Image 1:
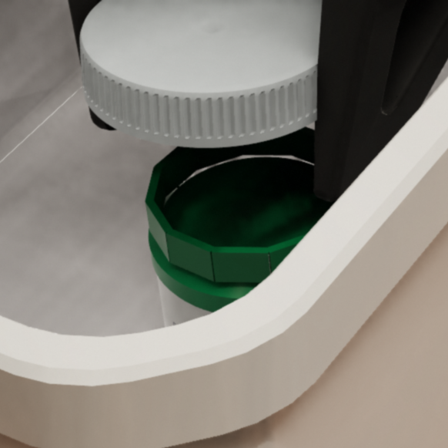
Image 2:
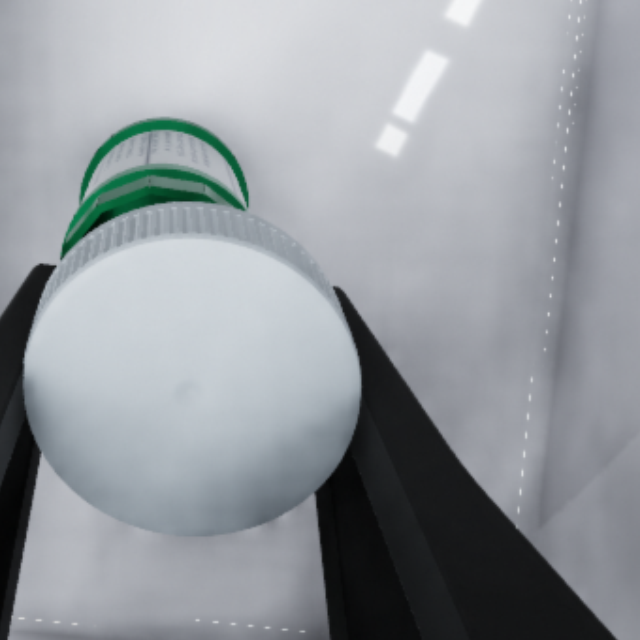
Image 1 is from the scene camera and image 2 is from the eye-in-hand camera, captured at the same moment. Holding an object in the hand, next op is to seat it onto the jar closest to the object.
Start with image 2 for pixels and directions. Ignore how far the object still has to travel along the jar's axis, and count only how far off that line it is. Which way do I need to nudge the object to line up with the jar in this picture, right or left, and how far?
Left, 4 mm

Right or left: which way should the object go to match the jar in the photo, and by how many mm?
Left, 4 mm
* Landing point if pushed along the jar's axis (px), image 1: (227, 186)
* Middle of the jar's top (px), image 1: (252, 184)
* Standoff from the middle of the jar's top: 2.1 cm

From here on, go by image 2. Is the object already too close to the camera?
Yes
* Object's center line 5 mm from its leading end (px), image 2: (189, 372)
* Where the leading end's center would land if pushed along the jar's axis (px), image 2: (184, 279)
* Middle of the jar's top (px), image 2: (162, 291)
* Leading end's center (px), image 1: (214, 78)
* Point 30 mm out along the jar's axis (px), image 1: (236, 30)
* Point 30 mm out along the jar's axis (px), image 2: (159, 400)
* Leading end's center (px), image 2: (188, 347)

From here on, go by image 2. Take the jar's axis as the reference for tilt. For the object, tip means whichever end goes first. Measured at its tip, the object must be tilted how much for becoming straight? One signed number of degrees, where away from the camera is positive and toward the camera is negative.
+6°

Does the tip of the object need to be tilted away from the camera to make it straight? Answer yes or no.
yes
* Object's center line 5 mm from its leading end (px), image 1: (213, 50)

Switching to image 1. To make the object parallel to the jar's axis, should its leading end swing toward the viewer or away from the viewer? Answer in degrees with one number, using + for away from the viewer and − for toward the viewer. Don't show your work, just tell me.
5

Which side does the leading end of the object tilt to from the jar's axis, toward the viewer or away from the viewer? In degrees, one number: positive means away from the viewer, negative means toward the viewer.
-5
